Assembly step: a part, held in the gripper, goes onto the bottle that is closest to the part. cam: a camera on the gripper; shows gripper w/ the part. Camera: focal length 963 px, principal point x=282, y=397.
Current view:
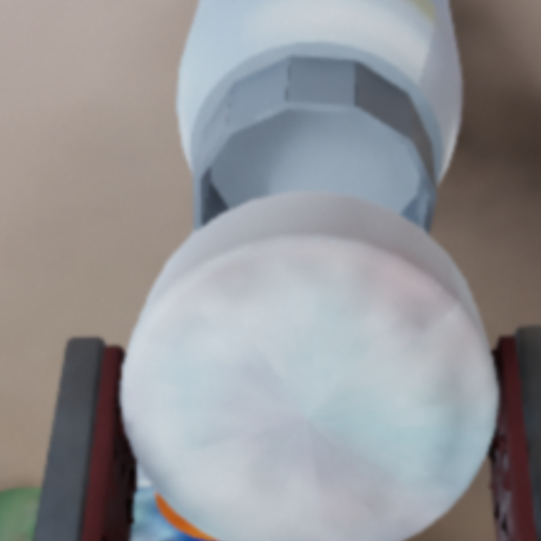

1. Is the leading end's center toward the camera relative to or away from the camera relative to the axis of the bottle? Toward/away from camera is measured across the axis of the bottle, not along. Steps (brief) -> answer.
Leading end at x=310, y=351, bottle at x=312, y=213
Gap along the axis ≈ 40.5 mm
Pushed straight on, it lands at x=318, y=198
Its miss has a component of 14.4 px toward the camera
Scale that way ≈ 4.55 px/mm
Offset = 14.4 / 4.55 = 3.2 mm
So: Toward
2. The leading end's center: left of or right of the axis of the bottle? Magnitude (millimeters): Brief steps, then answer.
Leading end at x=310, y=351, bottle at x=312, y=213
Gap along the axis ≈ 40.5 mm
Pushed straight on, it lands at x=318, y=198
Its miss has a component of 5.5 px right
Scale that way ≈ 5.45 px/mm
Offset = 5.5 / 5.45 = 1.0 mm
So: Right, 1.0 mm
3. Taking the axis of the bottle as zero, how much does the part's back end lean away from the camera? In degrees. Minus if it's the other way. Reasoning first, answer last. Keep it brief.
If it were straight, the part would be seen about 44° from end-on
It's seen about 27° from end-on
Its back end leans 44 - 27 = 17° toward the camera, so its leading end points away from the camera
So: -17
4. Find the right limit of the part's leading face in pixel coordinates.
x=478, y=361
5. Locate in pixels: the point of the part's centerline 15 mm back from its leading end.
x=308, y=400
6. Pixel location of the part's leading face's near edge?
x=319, y=188
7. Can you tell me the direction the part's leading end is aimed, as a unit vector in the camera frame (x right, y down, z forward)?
[0.05, -0.49, 0.87]
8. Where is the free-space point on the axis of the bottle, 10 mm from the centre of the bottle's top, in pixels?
x=310, y=246
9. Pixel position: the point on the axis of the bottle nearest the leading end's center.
x=303, y=366
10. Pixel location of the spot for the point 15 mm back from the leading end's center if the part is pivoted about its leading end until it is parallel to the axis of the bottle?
x=306, y=424
